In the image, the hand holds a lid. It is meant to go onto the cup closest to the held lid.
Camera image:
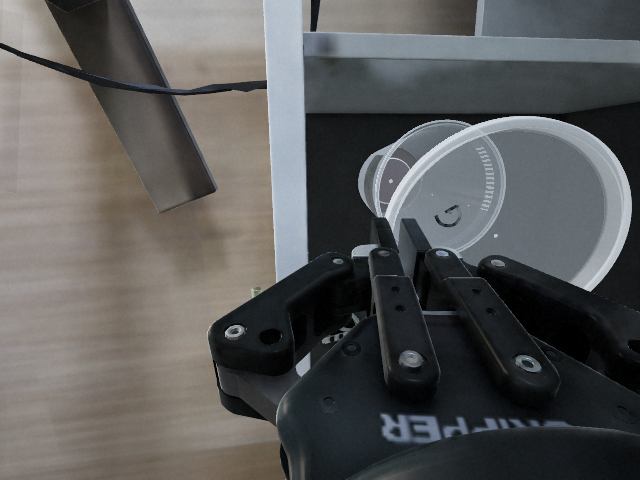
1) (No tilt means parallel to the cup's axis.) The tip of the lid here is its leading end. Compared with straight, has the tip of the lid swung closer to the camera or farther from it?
farther

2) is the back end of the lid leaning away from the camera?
no

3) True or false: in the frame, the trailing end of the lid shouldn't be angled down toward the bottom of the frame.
True

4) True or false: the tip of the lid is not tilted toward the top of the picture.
False

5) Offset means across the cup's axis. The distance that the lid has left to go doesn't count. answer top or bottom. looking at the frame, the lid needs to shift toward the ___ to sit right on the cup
top

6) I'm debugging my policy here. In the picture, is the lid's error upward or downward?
Downward

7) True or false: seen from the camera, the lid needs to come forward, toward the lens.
False
